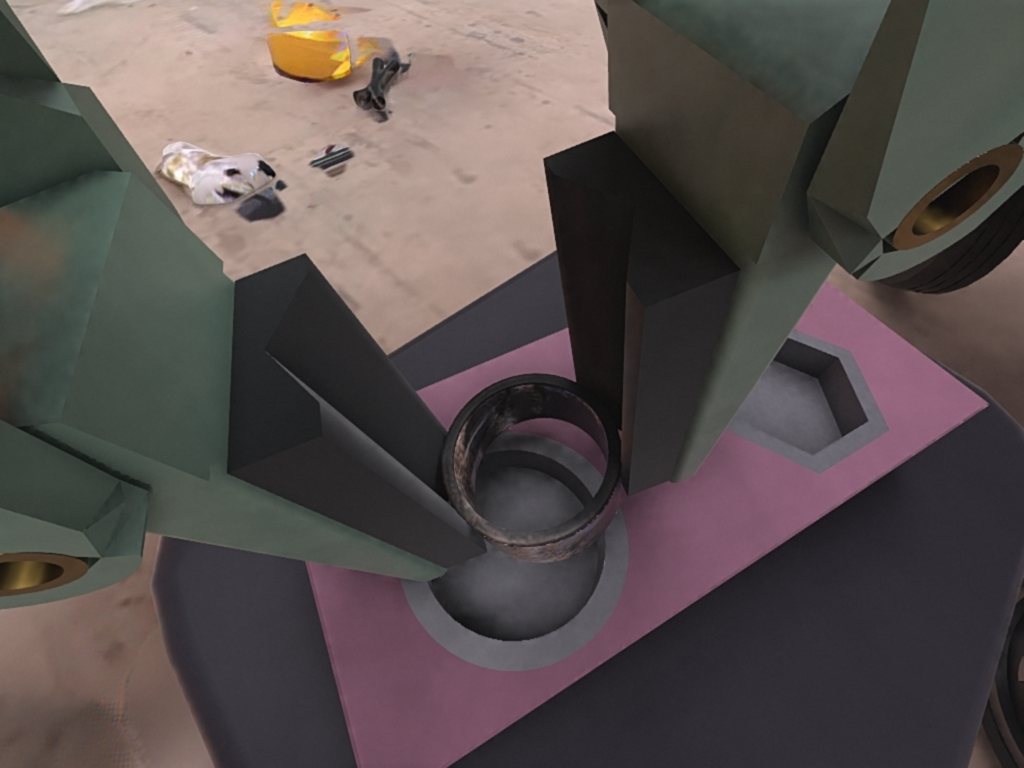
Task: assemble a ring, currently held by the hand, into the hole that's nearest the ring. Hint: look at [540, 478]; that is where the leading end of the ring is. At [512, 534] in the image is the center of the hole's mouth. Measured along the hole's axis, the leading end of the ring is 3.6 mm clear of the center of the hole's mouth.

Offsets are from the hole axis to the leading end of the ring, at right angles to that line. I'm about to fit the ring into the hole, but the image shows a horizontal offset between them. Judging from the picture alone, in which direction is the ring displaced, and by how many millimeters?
Right, 4 mm.
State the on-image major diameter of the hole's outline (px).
191 px
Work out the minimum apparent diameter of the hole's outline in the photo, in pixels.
185 px
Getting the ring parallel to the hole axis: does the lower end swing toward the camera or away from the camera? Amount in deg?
toward, 4°
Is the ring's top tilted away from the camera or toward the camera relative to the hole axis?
toward
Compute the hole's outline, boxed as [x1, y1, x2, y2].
[420, 450, 605, 641]
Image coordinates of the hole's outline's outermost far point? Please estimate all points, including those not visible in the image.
[520, 450]
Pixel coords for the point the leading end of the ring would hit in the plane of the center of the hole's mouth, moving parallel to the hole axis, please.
[539, 485]
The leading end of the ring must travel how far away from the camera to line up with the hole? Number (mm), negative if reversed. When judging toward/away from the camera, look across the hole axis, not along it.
-10
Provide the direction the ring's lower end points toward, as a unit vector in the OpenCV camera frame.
[0.20, 0.50, 0.85]
